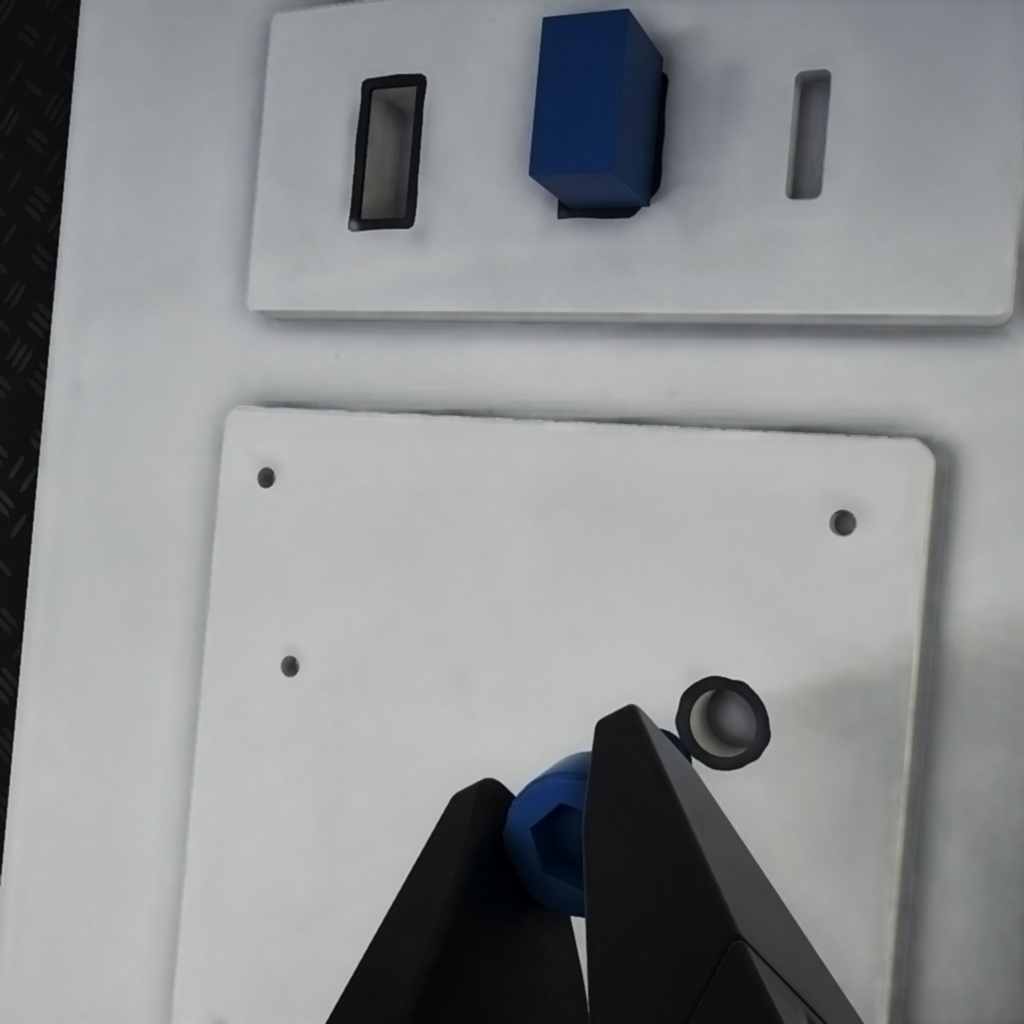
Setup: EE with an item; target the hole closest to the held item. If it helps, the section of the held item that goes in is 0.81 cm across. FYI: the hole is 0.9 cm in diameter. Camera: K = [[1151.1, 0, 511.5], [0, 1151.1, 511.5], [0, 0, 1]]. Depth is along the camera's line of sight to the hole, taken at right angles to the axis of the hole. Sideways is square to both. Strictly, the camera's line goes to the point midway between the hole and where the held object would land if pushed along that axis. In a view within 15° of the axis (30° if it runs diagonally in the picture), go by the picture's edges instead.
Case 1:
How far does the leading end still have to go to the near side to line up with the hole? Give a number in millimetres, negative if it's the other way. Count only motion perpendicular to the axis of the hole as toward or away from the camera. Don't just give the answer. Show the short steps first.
Leading end at (655, 763), hole at (721, 723)
Gap along the axis ≈ 31.7 mm
Pushed straight in, it lands at (724, 726)
Its miss has a component of 1.3 px to the near side
Scale that way ≈ 7.25 px/mm
Offset = 1.3 / 7.25 = 0.2 mm
Answer: -0.2

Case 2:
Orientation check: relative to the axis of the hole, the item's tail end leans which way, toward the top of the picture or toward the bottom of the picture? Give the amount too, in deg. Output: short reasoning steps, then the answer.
Leading end at (655, 763)
20 mm back along its center line: (599, 818)
If it were straight, that would be at (593, 797)
The difference has a component of 21.1 px toward the bottom of the picture
At about 11.23 px/mm, that's 21.1 / 11.23 = 1.9 mm
Its tail end leans asin(1.9 / 20) = 5° that way, so its leading end points toward the top of the picture
Answer: down, 5°

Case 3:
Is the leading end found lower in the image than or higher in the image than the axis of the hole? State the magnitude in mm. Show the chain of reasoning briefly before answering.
Leading end at (655, 763), hole at (721, 723)
Gap along the axis ≈ 31.7 mm
Pushed straight in, it lands at (724, 726)
Its miss has a component of 3.6 px toward the bottom of the picture
Scale that way ≈ 7.74 px/mm
Offset = 3.6 / 7.74 = 0.5 mm
Answer: lower, 0.5 mm

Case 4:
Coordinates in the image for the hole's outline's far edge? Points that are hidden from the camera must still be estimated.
(692, 739)

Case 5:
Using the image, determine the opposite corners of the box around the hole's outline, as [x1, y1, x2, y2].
[688, 689, 756, 757]

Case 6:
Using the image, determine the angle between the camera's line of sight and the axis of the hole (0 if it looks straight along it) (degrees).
16°

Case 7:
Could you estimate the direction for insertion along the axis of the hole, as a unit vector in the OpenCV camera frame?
[0.40, 0.04, 0.91]

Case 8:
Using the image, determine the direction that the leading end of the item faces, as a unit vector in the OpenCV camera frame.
[0.37, -0.05, 0.93]

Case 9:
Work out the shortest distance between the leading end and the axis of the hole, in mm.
0.5 mm

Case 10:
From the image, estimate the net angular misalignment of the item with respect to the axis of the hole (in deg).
6°
